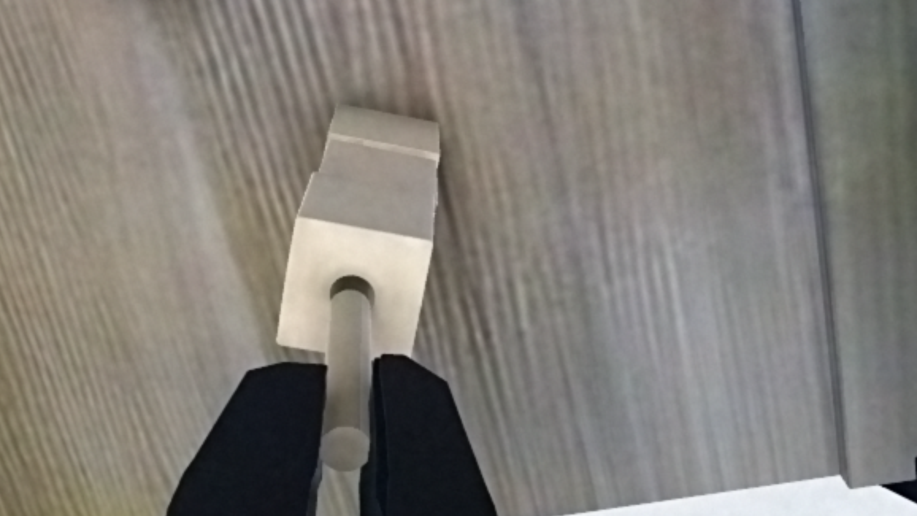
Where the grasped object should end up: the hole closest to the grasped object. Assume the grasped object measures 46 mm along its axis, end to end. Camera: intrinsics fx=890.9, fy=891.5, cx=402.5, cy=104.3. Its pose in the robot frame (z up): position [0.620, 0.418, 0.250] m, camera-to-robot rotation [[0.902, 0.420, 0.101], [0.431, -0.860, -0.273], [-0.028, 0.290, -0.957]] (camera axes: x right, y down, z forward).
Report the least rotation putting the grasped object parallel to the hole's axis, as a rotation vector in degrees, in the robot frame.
[3, -3, 0]
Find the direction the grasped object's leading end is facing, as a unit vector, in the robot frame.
[-0.05, -0.05, -1.00]
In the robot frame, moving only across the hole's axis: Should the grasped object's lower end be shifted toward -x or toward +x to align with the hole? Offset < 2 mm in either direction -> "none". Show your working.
Move to the right ≈ 0.2 mm, along [0.96, 0.28, 0.00]
Move away from the viewer ≈ -2.0 mm, along [0.28, -0.96, 0.00]
x: 0.2 × 0.96 + -2.0 × 0.28 = -0.4 mm
Final answer: none
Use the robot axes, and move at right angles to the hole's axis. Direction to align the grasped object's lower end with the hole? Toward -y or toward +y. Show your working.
Move to the right ≈ 0.2 mm, along [0.96, 0.28, 0.00]
Move away from the viewer ≈ -2.0 mm, along [0.28, -0.96, 0.00]
y: 0.2 × 0.28 + -2.0 × -0.96 = 2.0 mm
Final answer: +y
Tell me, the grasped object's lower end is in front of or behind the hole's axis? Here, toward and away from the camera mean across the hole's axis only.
behind
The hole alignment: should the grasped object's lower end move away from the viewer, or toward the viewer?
toward
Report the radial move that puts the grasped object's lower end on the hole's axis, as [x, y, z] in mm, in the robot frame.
[-0.4, 2.0, 0.0]
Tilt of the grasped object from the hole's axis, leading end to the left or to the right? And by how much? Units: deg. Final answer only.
4 deg left
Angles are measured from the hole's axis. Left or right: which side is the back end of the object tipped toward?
Right
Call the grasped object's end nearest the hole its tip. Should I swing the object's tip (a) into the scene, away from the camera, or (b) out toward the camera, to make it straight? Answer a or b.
b
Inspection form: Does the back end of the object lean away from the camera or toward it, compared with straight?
The back end leans 2° toward the camera.
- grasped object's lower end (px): (349, 307)
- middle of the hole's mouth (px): (352, 296)
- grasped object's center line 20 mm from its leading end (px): (348, 359)
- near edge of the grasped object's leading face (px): (352, 288)
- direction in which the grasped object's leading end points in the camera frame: [-0.04, -0.27, 0.96]
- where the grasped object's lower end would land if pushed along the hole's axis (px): (350, 304)
